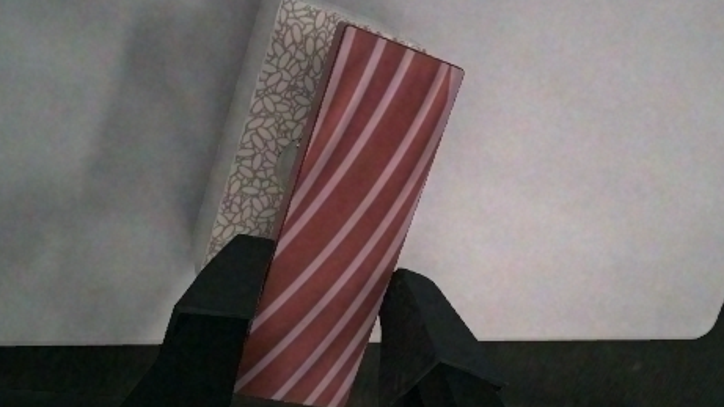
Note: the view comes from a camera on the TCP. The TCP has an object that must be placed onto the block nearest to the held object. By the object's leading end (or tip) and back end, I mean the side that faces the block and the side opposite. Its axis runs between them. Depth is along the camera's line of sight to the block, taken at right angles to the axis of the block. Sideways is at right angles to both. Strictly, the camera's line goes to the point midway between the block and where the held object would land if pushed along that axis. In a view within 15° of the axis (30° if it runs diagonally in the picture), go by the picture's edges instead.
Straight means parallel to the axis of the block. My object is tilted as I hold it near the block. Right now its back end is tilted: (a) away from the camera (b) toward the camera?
b
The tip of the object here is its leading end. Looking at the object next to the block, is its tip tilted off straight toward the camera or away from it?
Its tip is tilted off away from the camera.
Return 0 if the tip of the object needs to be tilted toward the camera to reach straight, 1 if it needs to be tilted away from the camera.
0
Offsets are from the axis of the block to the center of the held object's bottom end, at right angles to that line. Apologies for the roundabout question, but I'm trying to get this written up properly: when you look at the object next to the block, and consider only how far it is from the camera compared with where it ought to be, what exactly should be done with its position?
Move it closer to the camera
